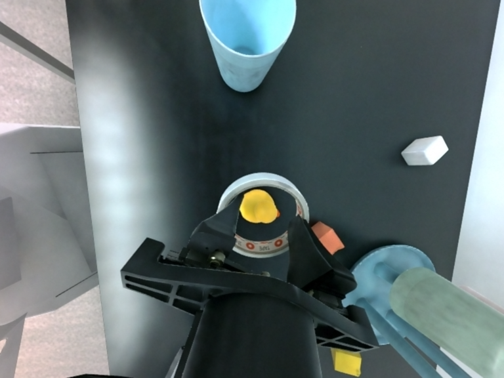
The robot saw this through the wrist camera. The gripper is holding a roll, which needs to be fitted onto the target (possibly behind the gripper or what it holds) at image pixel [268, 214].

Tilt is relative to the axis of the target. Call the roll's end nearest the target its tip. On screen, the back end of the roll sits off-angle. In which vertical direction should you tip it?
Up
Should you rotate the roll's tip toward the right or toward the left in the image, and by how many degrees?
Toward the left, 4.5°
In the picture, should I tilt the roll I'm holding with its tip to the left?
Yes
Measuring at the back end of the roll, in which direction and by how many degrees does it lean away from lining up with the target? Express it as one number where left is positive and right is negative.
+4.5°
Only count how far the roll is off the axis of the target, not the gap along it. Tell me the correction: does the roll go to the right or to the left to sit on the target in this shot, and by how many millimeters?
To the right, 11.8 millimeters
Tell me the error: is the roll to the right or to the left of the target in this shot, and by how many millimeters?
To the left, 11.8 millimeters
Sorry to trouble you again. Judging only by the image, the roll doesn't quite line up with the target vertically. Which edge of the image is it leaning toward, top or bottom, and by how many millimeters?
Top, 6.8 mm
